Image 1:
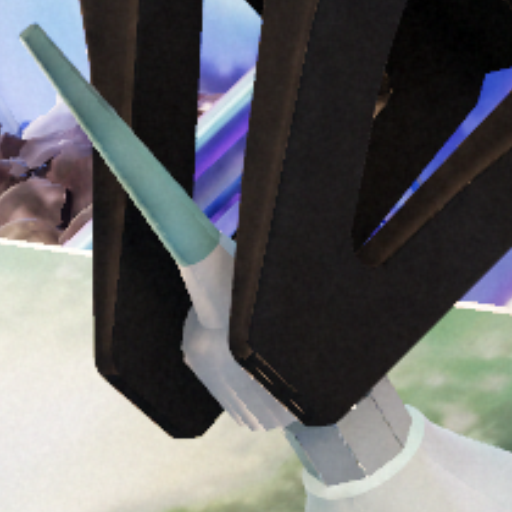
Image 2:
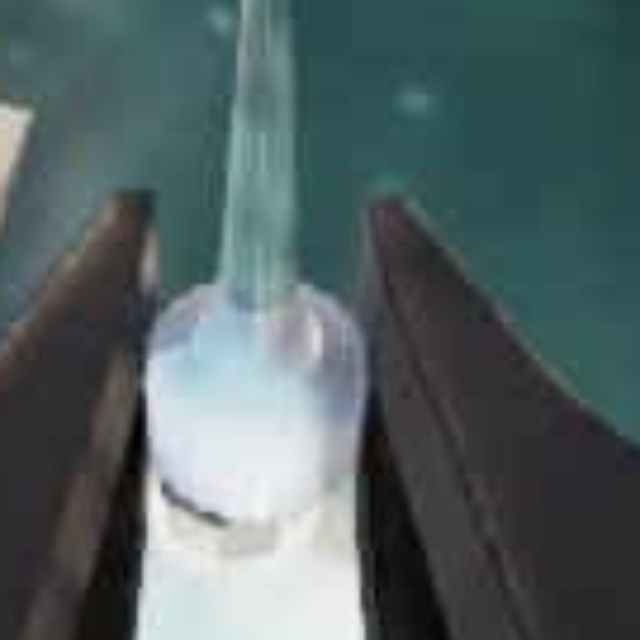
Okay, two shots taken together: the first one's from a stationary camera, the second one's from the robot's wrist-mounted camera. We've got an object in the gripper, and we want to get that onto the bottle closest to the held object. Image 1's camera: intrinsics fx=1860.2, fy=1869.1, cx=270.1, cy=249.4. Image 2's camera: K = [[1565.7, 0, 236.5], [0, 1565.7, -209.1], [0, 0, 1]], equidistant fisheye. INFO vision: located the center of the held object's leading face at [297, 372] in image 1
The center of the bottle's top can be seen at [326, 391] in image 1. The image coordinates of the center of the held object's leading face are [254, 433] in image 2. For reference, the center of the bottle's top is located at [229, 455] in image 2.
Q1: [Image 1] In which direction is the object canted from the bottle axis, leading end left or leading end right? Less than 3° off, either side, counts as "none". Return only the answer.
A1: right
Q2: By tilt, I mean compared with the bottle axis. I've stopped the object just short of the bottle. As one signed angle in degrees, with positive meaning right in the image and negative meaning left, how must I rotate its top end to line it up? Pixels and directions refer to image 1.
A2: 5.2°
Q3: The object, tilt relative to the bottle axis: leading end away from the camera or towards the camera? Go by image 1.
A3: away
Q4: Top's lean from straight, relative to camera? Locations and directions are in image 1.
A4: 3.6° toward the camera.
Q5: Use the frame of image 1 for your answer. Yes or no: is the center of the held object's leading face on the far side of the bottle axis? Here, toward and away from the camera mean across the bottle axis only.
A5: yes
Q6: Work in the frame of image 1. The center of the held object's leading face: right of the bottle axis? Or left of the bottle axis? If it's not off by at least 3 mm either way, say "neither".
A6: neither
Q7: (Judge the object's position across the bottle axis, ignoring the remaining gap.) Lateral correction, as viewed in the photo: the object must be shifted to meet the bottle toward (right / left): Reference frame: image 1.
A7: Right
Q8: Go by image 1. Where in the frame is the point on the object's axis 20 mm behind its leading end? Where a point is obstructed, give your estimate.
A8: [190, 236]
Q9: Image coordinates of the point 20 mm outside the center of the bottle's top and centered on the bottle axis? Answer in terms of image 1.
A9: [234, 241]
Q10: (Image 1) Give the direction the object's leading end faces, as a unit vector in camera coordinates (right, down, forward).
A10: [0.53, 0.69, 0.49]
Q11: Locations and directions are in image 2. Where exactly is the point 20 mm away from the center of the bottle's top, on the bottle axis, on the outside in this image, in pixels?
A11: [224, 324]
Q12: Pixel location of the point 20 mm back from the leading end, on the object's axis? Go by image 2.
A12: [258, 268]
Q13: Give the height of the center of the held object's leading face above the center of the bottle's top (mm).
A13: 3
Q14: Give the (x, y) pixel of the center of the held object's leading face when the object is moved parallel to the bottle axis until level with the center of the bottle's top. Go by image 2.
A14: [254, 450]
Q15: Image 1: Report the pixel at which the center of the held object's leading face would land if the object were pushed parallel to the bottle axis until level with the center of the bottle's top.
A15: [311, 394]
